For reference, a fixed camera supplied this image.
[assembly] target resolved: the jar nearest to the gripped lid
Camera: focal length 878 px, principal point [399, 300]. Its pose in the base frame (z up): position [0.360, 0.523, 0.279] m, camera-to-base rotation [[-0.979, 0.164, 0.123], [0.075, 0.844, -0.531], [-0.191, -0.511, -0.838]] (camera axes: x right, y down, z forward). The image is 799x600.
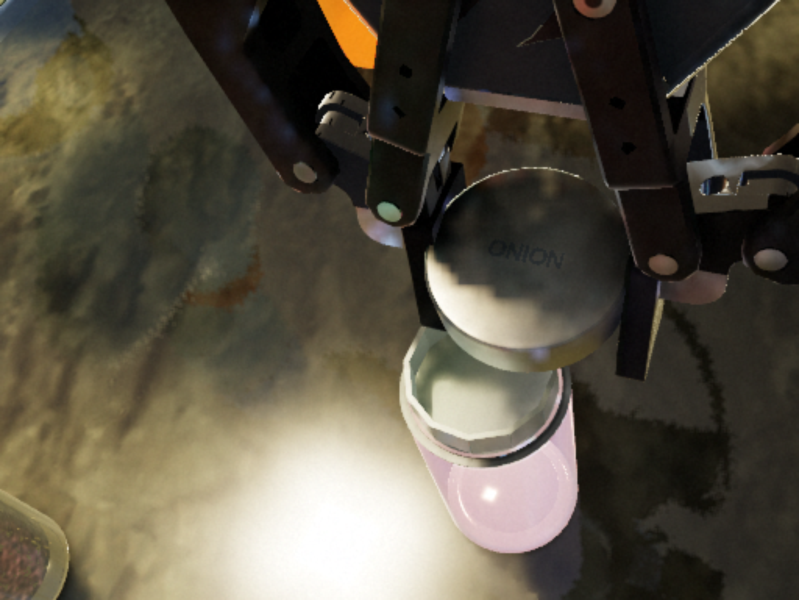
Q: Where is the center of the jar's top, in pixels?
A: [479, 367]
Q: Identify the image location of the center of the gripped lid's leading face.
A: [530, 280]
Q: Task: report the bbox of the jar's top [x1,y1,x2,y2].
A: [403, 300, 556, 439]
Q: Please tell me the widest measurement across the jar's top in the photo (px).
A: 154
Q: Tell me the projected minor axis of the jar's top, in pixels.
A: 137
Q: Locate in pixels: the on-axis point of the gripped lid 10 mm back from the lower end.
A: [526, 259]
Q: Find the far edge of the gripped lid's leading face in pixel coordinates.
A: [513, 198]
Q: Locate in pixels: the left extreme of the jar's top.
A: [403, 380]
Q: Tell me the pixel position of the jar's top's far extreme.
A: [468, 301]
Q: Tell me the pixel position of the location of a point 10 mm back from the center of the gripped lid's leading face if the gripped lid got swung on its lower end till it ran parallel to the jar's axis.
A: [527, 255]
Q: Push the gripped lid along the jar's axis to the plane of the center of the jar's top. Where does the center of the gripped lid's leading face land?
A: [537, 330]
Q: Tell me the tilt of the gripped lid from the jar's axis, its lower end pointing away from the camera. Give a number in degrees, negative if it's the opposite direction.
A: 6
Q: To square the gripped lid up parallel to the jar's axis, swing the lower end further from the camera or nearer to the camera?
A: nearer
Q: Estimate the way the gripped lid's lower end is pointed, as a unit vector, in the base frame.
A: [-0.04, -0.11, -0.99]
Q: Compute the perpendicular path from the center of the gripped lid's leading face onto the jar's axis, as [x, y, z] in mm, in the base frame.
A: [15.1, 7.3, 0.0]
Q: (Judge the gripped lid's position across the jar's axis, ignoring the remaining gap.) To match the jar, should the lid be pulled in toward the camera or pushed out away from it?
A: Pulled in
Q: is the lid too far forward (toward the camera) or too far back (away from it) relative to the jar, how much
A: too far back, 6.9 mm
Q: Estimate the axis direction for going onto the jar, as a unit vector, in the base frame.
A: [0.00, 0.00, -1.00]
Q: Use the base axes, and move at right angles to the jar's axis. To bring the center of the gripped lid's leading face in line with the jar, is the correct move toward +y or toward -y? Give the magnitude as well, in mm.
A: 7.3 mm +y
